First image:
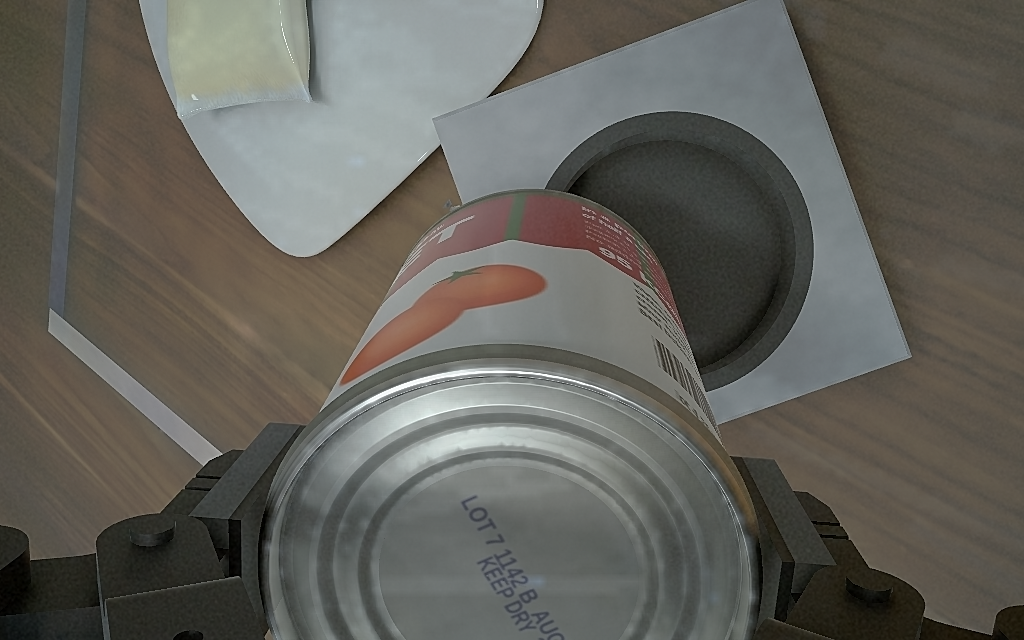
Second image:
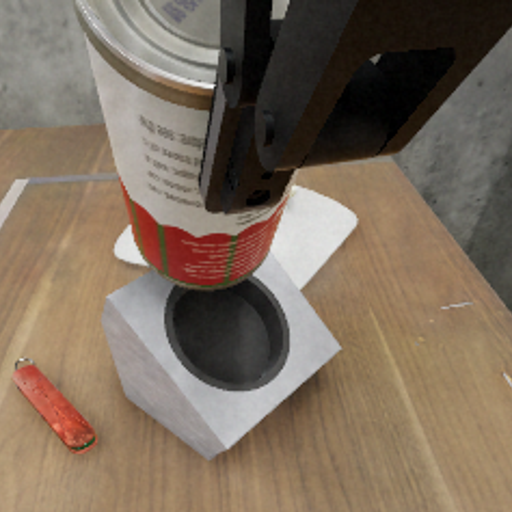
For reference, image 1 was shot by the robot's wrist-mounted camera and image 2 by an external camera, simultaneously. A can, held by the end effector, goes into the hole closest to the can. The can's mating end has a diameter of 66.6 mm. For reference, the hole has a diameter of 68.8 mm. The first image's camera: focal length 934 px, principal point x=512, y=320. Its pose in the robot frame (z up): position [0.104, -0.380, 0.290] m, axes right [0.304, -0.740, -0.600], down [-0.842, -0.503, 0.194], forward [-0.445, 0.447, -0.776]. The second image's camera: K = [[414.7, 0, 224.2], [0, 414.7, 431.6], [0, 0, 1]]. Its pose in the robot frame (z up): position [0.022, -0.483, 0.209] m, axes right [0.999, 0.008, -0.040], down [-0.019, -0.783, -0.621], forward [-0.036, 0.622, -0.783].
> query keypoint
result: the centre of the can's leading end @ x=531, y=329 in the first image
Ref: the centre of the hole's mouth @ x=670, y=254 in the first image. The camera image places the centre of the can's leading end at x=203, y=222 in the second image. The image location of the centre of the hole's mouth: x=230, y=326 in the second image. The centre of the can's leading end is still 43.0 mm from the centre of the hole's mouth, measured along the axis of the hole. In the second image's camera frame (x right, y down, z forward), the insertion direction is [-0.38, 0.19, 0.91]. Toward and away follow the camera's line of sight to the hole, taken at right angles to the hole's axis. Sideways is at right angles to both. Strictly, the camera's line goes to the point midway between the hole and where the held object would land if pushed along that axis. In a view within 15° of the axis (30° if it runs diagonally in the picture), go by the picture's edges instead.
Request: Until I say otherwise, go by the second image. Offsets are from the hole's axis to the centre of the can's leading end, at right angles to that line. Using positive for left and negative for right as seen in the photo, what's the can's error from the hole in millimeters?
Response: +41 mm

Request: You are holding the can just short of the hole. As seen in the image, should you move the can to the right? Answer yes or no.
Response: Yes

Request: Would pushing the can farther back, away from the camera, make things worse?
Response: Yes

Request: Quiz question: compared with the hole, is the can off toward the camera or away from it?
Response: Away from it

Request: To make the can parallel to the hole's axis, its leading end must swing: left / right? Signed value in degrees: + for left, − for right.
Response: 11.4

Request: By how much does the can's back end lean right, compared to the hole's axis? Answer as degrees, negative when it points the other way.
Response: -11.4

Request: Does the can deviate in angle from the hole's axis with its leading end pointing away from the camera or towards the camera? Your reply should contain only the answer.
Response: Away

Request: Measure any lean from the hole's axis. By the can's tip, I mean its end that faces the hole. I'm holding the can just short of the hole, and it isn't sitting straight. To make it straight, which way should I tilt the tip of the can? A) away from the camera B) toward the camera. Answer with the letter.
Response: B

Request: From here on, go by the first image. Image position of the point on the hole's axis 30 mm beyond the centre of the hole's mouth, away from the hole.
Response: x=684, y=247

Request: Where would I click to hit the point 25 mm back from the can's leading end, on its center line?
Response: x=527, y=371

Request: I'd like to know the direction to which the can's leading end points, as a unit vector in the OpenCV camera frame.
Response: [0.05, -0.34, 0.94]

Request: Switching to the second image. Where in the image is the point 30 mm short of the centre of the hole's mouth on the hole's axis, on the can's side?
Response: x=254, y=302

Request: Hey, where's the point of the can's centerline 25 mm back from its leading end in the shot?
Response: x=205, y=186

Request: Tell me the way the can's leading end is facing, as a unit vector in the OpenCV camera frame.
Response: [-0.08, 0.08, 0.99]

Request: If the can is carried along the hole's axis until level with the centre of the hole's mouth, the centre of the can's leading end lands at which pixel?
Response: x=177, y=272

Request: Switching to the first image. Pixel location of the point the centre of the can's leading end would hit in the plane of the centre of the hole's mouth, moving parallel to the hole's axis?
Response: x=536, y=325

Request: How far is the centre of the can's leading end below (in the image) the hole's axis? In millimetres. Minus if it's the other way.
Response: 20

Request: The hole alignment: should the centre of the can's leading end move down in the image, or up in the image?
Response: Up
